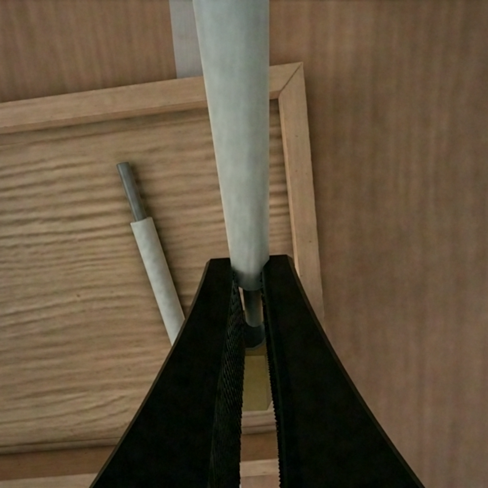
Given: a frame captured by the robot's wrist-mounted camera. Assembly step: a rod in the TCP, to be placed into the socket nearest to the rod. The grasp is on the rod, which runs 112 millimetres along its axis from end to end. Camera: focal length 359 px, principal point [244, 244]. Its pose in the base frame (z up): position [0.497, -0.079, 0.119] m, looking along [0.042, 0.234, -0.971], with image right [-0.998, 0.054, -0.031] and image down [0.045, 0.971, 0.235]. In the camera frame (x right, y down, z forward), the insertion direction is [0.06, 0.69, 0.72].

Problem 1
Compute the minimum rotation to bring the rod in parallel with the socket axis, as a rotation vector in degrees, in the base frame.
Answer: [6, 0, 0]
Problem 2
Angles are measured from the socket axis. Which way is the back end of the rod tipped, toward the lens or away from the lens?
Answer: Toward the lens
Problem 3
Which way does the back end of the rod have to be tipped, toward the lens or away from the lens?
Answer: Away from the lens
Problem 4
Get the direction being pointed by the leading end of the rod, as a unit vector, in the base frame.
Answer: [0.01, 0.78, -0.62]
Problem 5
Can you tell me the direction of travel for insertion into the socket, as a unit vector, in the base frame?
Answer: [0.00, 0.84, -0.54]
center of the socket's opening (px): [248, 331]
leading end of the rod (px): [254, 319]
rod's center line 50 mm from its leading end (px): [244, 183]
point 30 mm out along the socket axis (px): [241, 263]
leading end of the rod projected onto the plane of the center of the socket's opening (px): [255, 330]
